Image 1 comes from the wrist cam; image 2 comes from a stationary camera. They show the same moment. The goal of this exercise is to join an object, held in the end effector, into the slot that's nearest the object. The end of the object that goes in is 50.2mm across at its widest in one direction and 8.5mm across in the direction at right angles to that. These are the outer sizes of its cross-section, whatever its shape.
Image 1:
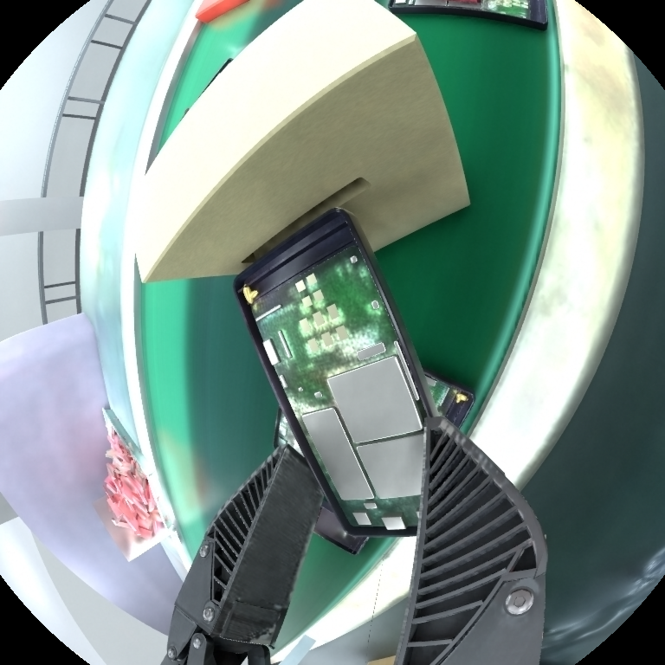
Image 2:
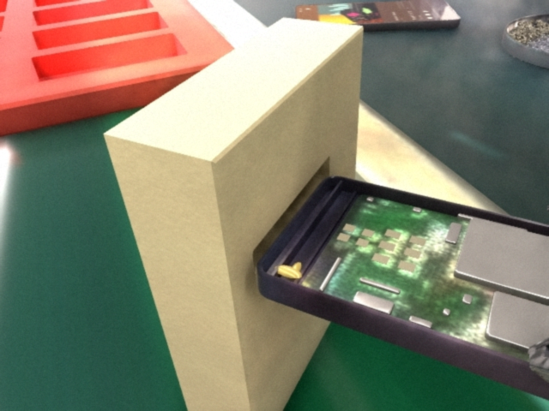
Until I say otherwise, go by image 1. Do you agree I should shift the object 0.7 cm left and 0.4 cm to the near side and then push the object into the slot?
Not yet. That move goes the wrong way. Turn the object 2 degrees counterclockwise, as seen from its tail end. Move the object 0.7 cm right and 0.4 cm to the near side. Then guide it straight in.
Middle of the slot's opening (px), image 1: (299, 225)
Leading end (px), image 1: (284, 245)
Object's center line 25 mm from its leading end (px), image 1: (313, 316)
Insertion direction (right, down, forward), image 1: [-0.38, -0.92, 0.01]
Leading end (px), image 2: (293, 227)
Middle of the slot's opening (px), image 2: (296, 210)
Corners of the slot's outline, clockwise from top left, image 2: (329, 155), (329, 178), (255, 277), (252, 251)
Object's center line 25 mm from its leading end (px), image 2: (379, 251)
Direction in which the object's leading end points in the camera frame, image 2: [-0.89, -0.24, 0.39]
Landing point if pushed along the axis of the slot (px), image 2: (283, 224)
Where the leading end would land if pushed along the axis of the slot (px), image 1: (281, 237)
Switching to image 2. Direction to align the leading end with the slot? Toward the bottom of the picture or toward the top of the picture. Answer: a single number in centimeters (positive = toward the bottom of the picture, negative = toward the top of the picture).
-0.5
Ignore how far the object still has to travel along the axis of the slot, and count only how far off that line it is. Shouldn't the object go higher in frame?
Yes
